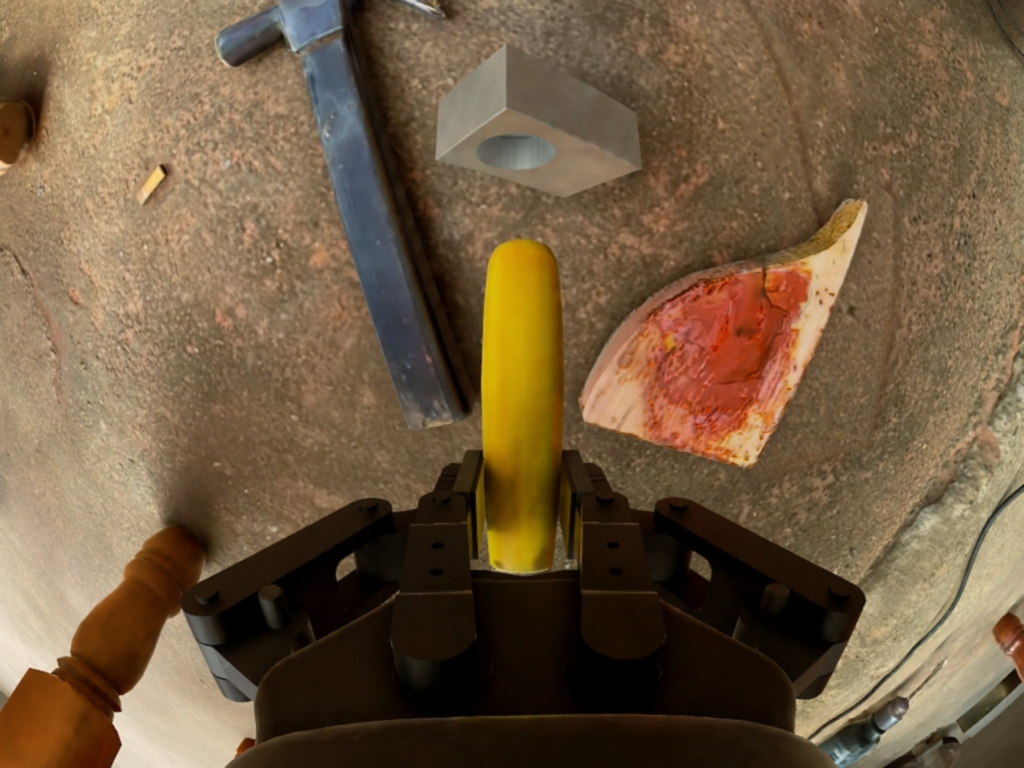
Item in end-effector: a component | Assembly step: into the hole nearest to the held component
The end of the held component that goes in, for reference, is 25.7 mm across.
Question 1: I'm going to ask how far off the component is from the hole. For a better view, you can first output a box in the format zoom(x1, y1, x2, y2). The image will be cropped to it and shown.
zoom(240, 60, 740, 560)
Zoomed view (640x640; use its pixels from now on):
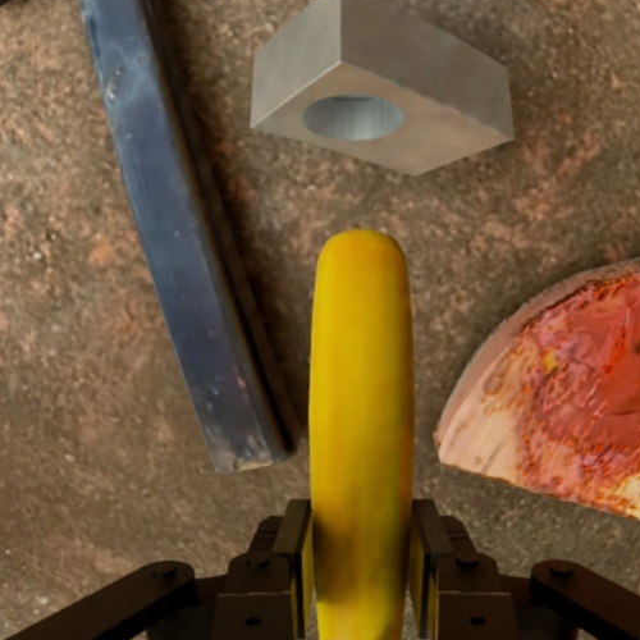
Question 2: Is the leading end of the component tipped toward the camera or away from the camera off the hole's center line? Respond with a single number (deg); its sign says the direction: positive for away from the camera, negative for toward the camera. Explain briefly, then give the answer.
If it were straight, the component would be seen about 74° from end-on
It's seen about 65° from end-on
Its back end leans 74 - 65 = 9° toward the camera, so its leading end points away from the camera
Answer: +9
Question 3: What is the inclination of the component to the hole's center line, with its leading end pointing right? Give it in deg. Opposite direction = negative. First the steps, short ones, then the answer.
Leading end at [362, 238]
50 mm back along its center line: [362, 413]
If it were straight, that would be at [363, 415]
The difference has a component of 1.3 px left
At about 3.72 px/mm, that's 1.3 / 3.72 = 0.3 mm
Its back end leans asin(0.3 / 50) = 0° that way
Answer: 0
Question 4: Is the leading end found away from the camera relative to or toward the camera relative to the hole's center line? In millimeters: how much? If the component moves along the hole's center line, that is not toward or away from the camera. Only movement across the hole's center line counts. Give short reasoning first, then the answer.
Leading end at [362, 238], hole at [352, 118]
Gap along the axis ≈ 32.6 mm
Pushed straight in, it lands at [361, 135]
Its miss has a component of 16.7 px away from the camera
Scale that way ≈ 1.52 px/mm
Offset = 16.7 / 1.52 = 11.0 mm
Answer: 11.0 mm away
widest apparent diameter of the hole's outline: 103 px
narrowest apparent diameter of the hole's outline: 46 px
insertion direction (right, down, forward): [0.00, -1.00, -0.02]
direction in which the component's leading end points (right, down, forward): [0.01, -0.99, 0.14]
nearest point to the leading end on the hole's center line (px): [353, 226]
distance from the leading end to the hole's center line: 11.3 mm
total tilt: 9 deg
